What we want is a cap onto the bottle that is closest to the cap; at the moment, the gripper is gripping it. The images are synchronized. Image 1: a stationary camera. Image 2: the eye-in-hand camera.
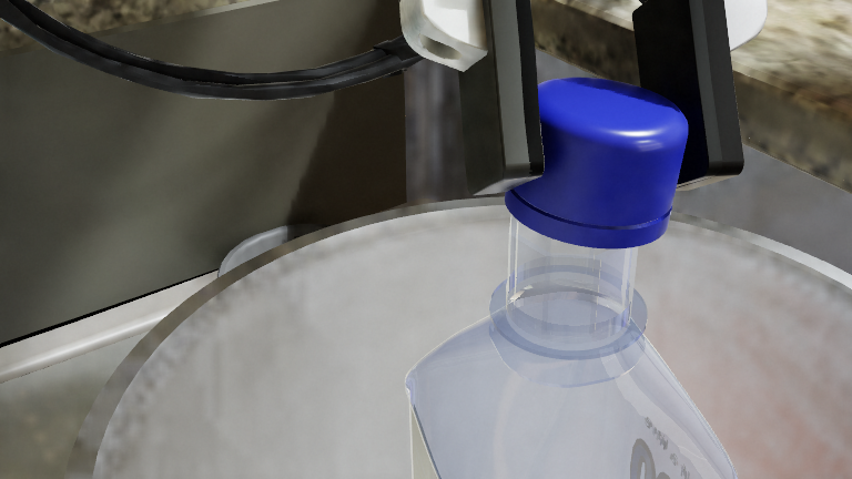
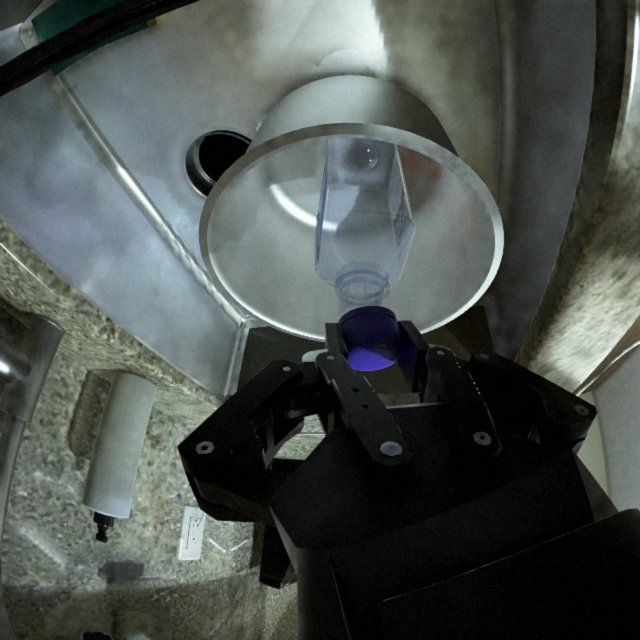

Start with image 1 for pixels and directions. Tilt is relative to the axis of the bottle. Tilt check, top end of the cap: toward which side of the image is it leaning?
Right
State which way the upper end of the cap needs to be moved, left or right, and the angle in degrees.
Left, 6 degrees
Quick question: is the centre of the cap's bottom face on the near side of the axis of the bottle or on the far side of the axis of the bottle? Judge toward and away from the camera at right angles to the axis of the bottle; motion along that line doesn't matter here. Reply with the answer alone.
Far side
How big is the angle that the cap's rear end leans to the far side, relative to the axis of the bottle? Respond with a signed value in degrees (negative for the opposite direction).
3
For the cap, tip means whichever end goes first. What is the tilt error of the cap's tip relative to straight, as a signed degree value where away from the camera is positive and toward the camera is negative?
-3°
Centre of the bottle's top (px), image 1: (573, 223)
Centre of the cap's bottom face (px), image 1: (585, 208)
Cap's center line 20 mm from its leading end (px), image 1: (604, 111)
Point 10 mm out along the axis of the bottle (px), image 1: (576, 177)
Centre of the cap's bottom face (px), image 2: (367, 323)
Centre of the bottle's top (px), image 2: (362, 319)
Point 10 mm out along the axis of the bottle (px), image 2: (362, 335)
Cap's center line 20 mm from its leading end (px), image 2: (371, 356)
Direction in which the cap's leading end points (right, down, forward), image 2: [-0.05, -0.83, 0.55]
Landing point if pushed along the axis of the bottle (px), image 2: (367, 318)
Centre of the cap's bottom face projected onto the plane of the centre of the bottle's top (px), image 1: (584, 220)
